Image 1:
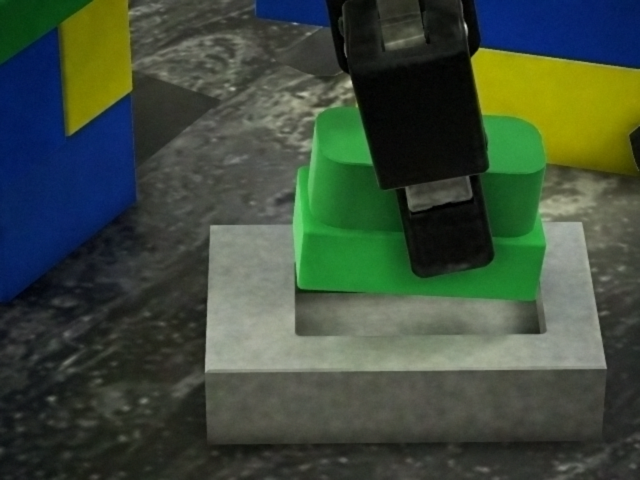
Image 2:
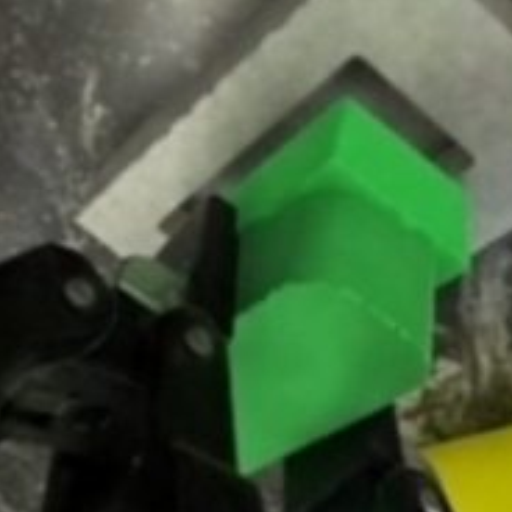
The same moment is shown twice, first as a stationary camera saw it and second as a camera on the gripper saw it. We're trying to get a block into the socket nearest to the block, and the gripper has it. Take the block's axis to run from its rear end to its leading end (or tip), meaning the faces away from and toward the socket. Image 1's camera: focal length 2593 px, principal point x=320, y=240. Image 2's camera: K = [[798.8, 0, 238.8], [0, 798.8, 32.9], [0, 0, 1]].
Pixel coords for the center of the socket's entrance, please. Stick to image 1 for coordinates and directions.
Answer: x=418, y=296
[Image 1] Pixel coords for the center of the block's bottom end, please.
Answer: x=412, y=261
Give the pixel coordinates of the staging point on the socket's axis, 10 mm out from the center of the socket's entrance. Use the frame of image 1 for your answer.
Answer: x=419, y=266
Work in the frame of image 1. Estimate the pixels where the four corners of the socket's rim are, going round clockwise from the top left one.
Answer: x=294, y=259, x=536, y=257, x=547, y=334, x=295, y=336
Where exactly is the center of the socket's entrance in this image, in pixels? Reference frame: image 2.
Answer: x=305, y=196
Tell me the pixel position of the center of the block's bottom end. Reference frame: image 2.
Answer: x=300, y=225
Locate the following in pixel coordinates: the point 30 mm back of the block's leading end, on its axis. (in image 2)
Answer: x=270, y=348
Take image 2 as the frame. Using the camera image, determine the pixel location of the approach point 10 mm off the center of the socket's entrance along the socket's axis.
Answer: x=300, y=225
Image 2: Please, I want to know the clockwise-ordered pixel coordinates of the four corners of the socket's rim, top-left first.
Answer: x=154, y=226, x=356, y=51, x=478, y=161, x=263, y=313
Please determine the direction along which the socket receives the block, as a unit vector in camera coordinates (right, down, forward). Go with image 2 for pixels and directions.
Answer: [0.18, -0.44, 0.88]
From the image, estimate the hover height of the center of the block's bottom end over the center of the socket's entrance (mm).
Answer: 12.5 mm
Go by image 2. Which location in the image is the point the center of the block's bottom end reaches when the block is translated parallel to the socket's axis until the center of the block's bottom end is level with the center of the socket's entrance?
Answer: x=306, y=188
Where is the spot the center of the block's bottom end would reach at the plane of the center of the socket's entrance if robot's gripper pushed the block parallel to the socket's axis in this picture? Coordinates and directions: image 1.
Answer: x=411, y=299
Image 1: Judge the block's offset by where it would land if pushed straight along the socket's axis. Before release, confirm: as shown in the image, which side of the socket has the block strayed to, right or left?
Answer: Left
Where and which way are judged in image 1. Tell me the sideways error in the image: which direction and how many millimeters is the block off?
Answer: Left, 1.7 mm
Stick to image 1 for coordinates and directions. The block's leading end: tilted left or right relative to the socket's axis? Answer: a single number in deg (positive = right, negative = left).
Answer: -6
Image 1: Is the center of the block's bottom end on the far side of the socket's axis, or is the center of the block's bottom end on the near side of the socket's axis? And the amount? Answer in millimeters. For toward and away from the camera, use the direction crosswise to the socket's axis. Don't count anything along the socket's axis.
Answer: Near side, 1.4 mm
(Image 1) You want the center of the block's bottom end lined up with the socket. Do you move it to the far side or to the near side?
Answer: Far side
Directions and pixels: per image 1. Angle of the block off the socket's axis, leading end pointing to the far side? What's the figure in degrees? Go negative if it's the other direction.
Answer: -1
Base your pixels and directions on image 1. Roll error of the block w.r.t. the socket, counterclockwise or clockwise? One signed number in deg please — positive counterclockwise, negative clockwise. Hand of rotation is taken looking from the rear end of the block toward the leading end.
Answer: 2
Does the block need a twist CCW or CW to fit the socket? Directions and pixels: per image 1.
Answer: It needs a 2° twist CW.
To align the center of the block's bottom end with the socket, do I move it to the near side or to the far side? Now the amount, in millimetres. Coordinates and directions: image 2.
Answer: Far side, 2.2 mm
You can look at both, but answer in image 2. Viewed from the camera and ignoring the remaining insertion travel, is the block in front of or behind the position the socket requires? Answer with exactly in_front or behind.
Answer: in_front
